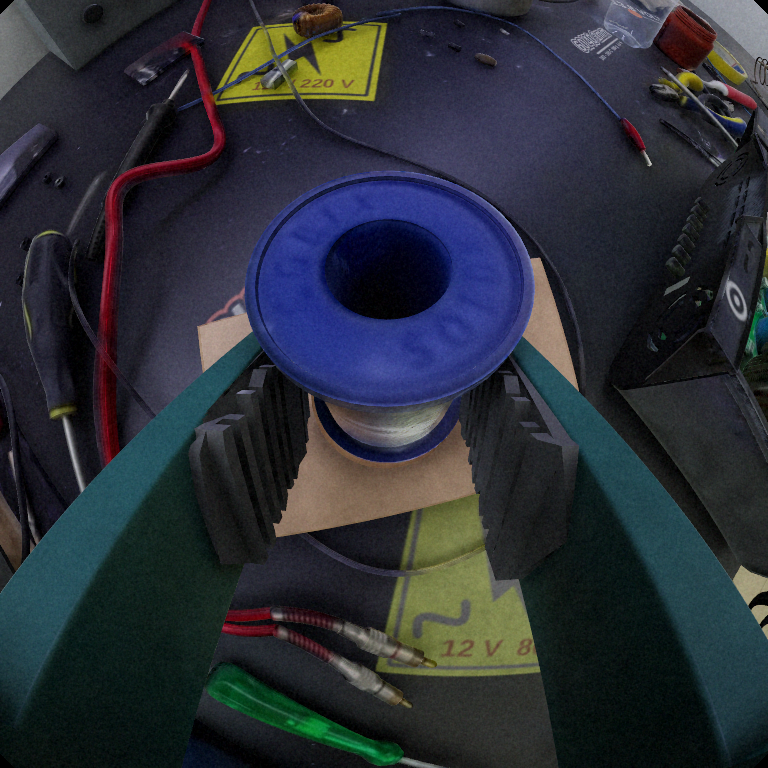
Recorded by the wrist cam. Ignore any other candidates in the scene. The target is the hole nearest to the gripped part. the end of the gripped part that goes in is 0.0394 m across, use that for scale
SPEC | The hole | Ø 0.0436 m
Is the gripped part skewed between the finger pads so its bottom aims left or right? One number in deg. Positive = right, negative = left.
0

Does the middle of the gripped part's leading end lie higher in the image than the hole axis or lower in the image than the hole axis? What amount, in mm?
0 mm

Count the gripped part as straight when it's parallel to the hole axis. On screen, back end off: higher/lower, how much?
Higher, 14°
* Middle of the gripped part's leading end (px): (389,389)
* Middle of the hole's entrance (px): (387,392)
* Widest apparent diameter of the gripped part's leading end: 148 px
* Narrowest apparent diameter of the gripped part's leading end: 139 px
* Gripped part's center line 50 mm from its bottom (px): (387,270)
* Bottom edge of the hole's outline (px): (387,469)
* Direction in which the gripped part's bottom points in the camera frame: [0.02, 0.34, 0.94]
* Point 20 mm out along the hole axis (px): (391,385)
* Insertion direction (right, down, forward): [-0.04, 0.11, 0.99]
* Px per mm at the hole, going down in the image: 3.5
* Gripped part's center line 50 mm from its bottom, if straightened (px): (409,354)
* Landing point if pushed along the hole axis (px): (387,392)
